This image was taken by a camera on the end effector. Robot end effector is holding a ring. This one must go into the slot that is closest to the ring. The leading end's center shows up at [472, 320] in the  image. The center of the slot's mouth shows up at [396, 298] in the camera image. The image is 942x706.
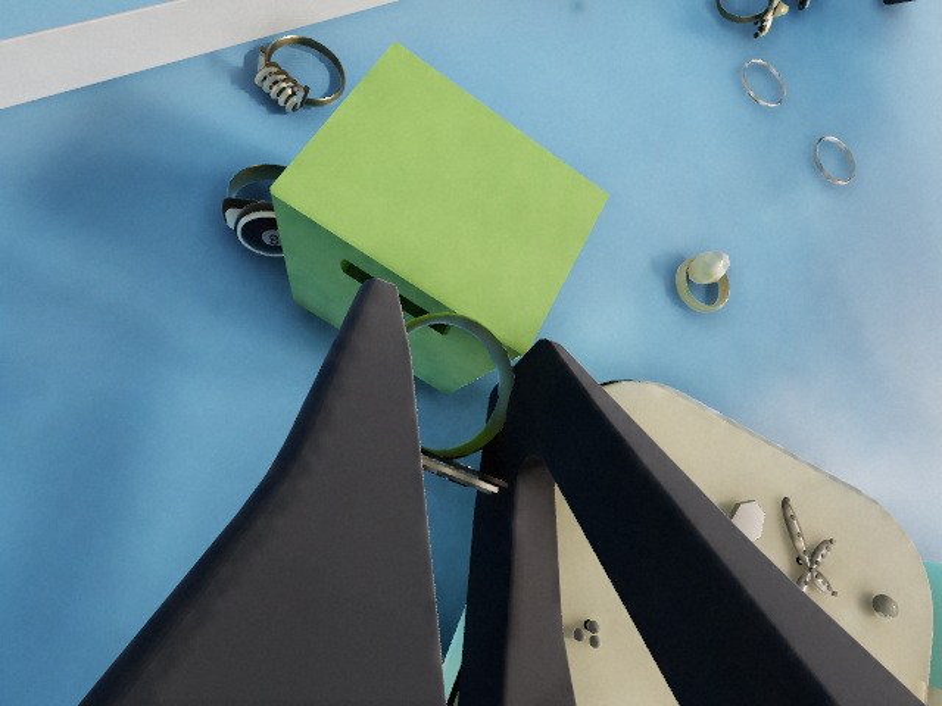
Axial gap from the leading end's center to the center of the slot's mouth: 1.3 mm
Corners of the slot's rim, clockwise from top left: [340, 256], [454, 328], [445, 337], [339, 270]
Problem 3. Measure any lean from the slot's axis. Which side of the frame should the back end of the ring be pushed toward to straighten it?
Left
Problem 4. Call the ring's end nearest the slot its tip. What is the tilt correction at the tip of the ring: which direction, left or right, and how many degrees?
Right, 8°
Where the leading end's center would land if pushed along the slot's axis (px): [476, 312]
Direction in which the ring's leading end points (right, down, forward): [0.37, -0.91, 0.22]
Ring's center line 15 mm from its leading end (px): [430, 420]
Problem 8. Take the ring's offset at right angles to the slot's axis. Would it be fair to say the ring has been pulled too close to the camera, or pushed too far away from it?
pulled
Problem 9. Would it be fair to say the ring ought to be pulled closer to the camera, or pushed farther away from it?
pushed
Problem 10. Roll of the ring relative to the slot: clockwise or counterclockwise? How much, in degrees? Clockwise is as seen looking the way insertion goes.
Clockwise, 8 degrees
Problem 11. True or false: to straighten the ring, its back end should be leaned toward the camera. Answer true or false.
true
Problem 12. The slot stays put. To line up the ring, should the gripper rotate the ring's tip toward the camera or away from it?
Rotate the tip 5° away from the camera.
